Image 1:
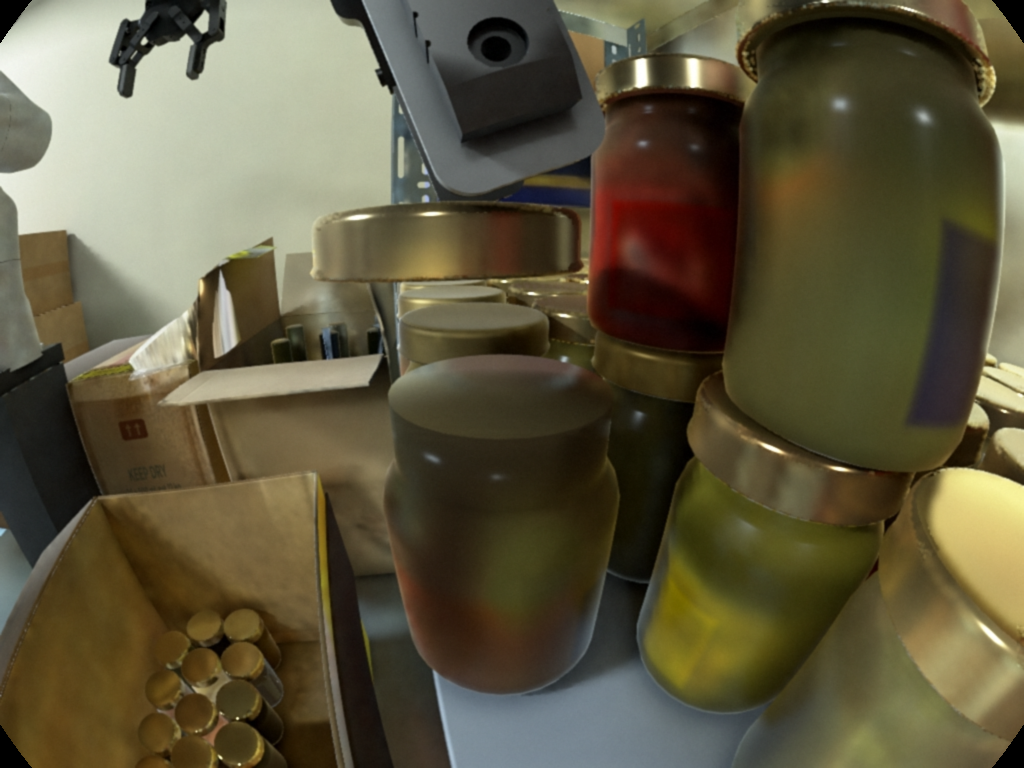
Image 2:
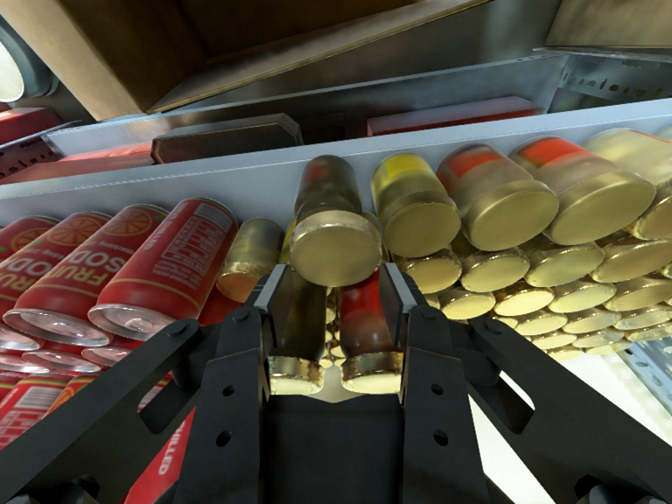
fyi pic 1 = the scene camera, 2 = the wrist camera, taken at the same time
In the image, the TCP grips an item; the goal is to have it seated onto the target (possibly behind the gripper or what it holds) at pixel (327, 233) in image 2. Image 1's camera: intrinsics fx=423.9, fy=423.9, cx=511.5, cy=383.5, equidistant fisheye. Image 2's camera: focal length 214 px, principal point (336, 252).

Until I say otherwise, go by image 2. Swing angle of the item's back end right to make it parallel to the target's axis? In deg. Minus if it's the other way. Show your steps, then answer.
Leading end at (335, 247)
10 mm back along its center line: (335, 260)
If it were straight, that would be at (335, 260)
The difference has a component of 0.1 px right
At about 1.87 px/mm, that's 0.1 / 1.87 = 0.1 mm
Its back end leans asin(0.1 / 10) = 1° that way, so its leading end points left
Answer: -1
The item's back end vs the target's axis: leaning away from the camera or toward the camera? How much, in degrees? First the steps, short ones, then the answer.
Leading end at (335, 247)
10 mm back along its center line: (335, 260)
If it were straight, that would be at (335, 260)
The difference has a component of 0.0 px toward the camera
At about 1.25 px/mm, that's 0.0 / 1.25 = 0.0 mm
Its back end leans asin(0.0 / 10) = 0° that way
Answer: 0°
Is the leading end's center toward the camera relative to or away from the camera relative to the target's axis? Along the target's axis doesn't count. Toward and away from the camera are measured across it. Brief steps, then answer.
Image 2: leading end at (335, 247), target at (327, 233)
Image 1: leading end at (447, 266), target at (500, 386)
Let g be the gap along the axis, d the offset away from image 2's camera, and s the offset to the right in image 2
s ≈ 5.2 mm
In image 2 it looks 7.3 mm out along the axis: 0.66 g + 0.75 d - 0.02 s = 7.3
In image 1 it looks 22.6 mm out along the axis: 0.94 g + 0.03 d + 0.35 s = 22.6
Solving: g = 22.4 mm, d = -9.9 mm
Answer: toward
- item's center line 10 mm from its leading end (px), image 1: (446, 214)
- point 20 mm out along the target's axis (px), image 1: (500, 282)
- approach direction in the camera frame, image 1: [-0.01, 0.94, 0.35]
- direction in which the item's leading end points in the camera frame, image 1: [-0.01, 0.94, 0.35]
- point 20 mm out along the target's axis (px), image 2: (326, 255)
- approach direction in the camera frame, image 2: [0.00, -0.72, 0.69]
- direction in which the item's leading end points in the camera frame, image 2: [-0.01, -0.72, 0.70]
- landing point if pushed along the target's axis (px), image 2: (335, 222)
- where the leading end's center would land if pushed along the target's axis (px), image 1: (450, 378)
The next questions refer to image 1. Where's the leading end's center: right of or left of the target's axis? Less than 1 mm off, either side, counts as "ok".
left
